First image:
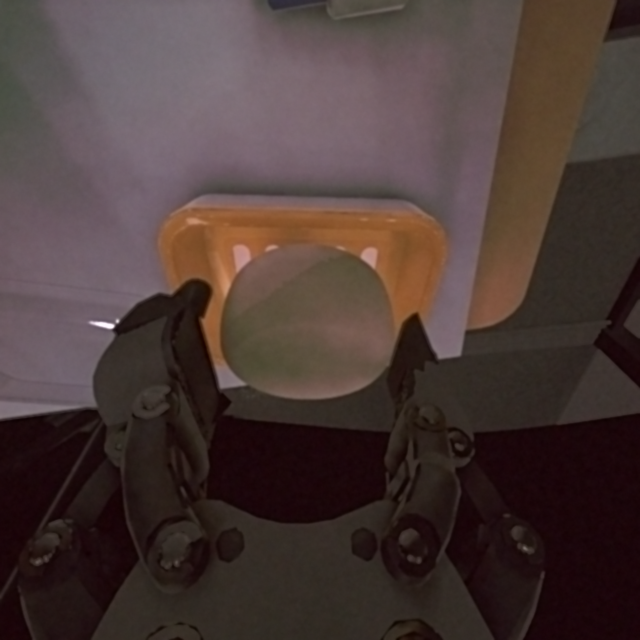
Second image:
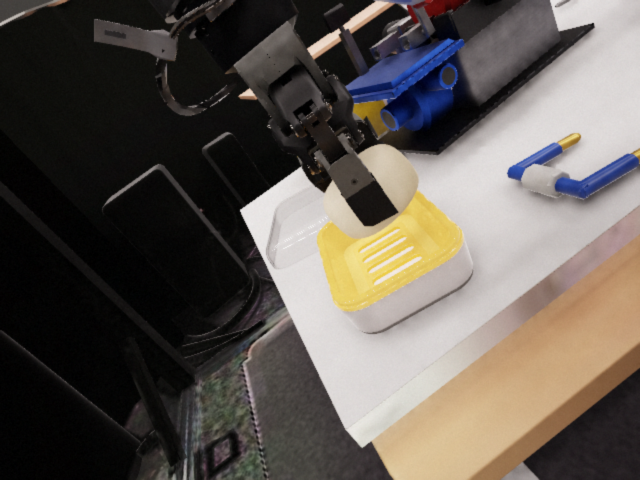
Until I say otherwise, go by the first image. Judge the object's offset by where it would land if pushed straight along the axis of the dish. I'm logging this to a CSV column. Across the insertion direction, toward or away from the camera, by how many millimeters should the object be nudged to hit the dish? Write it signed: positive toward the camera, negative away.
-15

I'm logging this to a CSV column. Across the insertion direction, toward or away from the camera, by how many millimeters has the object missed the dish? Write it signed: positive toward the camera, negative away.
15

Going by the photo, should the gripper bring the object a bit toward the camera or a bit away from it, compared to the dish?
A bit away from the camera, 15 mm.

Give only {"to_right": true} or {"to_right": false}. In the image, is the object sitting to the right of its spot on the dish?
{"to_right": true}

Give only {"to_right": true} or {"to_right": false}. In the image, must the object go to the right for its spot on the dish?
{"to_right": false}

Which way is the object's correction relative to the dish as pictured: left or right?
Left

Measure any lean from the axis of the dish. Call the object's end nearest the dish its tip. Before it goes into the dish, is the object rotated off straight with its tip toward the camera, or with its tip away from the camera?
It's rotated with its tip toward the camera.
